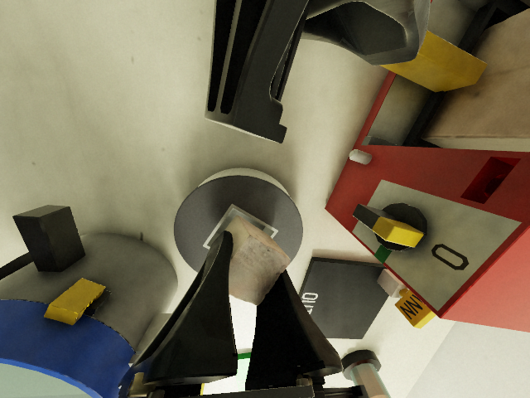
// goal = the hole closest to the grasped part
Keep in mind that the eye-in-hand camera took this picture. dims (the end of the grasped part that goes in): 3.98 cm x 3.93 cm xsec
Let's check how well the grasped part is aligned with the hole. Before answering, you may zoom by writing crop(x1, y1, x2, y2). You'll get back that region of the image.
crop(180, 170, 320, 310)
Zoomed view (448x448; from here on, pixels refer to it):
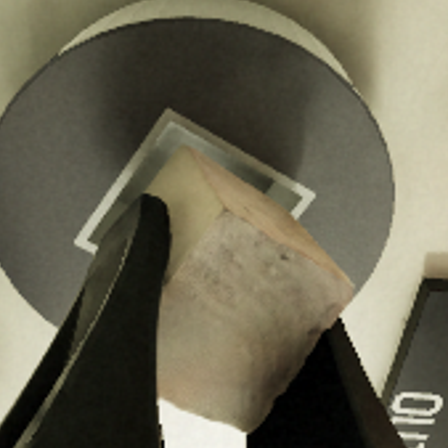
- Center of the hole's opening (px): [195, 218]
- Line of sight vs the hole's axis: 34.8°
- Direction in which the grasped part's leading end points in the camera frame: [-0.36, -0.21, 0.91]
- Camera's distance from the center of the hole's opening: 15.0 cm
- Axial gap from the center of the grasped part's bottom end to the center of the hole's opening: 8.0 mm
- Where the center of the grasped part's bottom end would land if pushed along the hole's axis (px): [195, 218]
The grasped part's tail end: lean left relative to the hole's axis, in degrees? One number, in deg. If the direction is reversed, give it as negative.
-15.3
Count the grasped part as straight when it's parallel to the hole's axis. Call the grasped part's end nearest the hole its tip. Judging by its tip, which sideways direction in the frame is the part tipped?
Left
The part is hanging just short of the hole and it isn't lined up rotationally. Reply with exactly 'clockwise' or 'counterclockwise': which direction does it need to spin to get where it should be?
counterclockwise
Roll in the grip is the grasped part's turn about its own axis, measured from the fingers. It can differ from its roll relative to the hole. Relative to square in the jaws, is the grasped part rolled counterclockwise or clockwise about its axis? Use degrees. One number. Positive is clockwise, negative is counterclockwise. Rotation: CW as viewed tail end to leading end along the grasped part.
6.1
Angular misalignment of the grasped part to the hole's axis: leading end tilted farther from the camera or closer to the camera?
Farther
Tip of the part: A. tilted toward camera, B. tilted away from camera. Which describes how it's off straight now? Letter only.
B
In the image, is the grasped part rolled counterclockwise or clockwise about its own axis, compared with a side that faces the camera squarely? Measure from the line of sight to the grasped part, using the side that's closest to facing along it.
Counterclockwise
